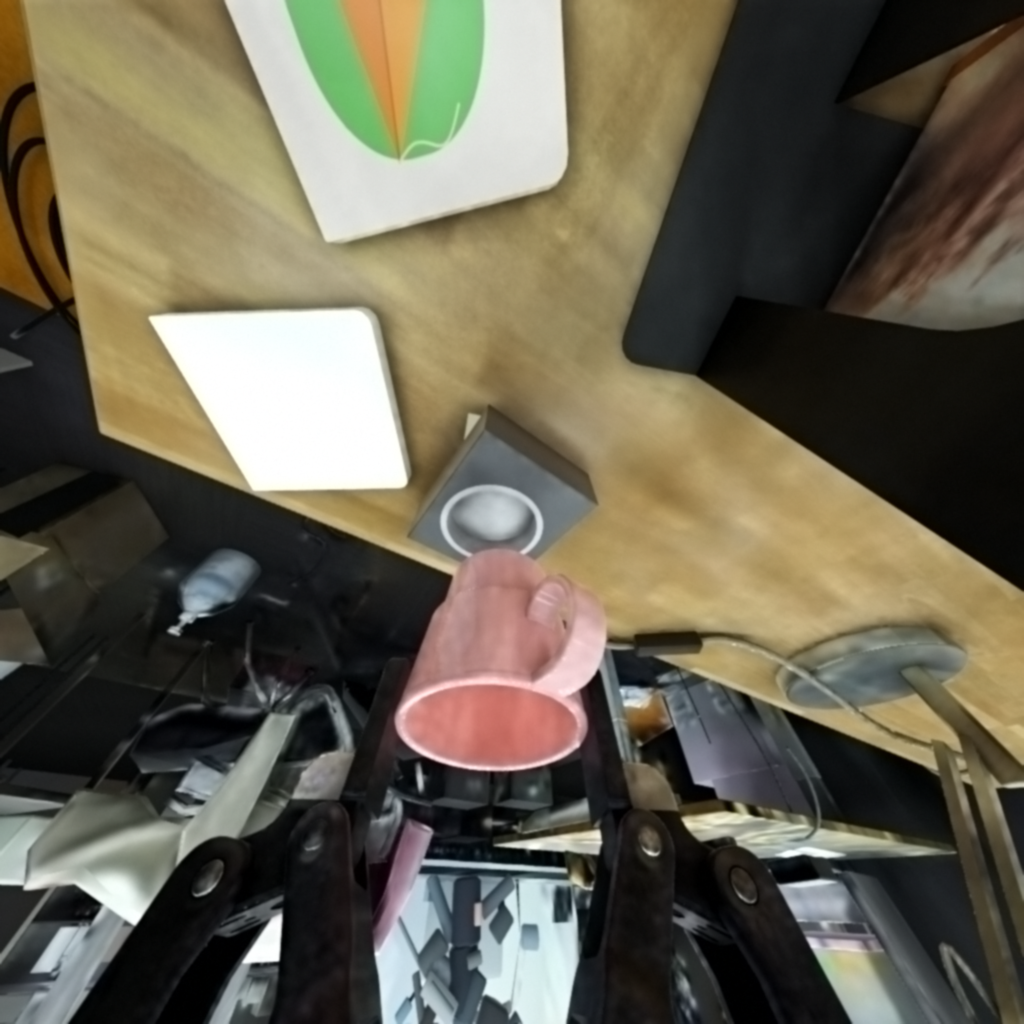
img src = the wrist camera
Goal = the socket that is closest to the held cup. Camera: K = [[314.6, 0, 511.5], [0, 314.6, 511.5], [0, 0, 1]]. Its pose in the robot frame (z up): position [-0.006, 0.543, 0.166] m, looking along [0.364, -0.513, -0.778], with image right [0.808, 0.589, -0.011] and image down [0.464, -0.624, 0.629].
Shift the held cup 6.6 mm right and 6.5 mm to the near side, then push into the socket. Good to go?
No. That move goes the wrong way. Swing the held cup's back end 6.4° to the far side, pivoting on its leading end. Move the held cup 6.6 mm left and 6.5 mm to the near side. Then slide it straight in.
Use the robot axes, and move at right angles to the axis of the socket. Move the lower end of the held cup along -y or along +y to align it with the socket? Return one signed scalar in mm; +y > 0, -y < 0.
2.1
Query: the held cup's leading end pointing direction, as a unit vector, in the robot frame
[0.07, -0.09, -0.99]
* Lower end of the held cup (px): (500,584)
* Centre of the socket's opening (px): (491,527)
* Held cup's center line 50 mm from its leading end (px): (494,684)
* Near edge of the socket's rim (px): (493,490)
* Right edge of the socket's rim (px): (536,530)
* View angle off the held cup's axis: 45.5°
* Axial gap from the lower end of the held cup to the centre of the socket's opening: 34.9 mm
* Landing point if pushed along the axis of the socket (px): (502,536)
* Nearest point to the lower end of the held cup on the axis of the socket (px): (487,575)
